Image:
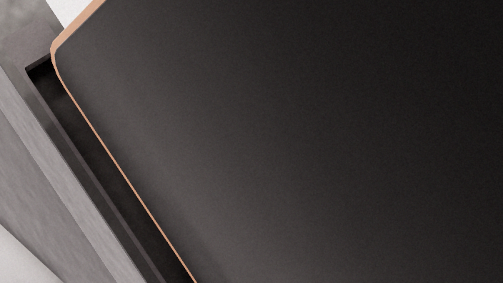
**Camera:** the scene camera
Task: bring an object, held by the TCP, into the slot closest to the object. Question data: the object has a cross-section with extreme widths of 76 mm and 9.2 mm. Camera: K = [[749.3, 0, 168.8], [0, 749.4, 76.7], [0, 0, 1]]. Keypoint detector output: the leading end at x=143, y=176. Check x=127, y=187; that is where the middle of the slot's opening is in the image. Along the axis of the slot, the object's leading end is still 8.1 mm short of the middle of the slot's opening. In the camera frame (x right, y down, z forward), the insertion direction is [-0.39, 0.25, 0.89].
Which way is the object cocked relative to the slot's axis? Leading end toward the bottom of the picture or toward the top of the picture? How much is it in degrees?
up, 1°

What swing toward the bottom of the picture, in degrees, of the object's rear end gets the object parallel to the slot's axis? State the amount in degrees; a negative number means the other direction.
-1

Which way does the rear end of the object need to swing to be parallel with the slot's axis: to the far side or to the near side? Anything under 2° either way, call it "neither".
neither

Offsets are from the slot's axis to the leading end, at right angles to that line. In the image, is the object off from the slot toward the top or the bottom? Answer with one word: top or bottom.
top

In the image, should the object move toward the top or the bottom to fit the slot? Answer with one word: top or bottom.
bottom

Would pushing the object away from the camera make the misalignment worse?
Yes

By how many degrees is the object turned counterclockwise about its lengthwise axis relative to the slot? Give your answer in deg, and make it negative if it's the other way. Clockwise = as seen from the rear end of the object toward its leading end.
0
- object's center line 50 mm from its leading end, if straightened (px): x=243, y=139
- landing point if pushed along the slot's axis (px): x=131, y=180
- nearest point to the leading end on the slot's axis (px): x=139, y=183
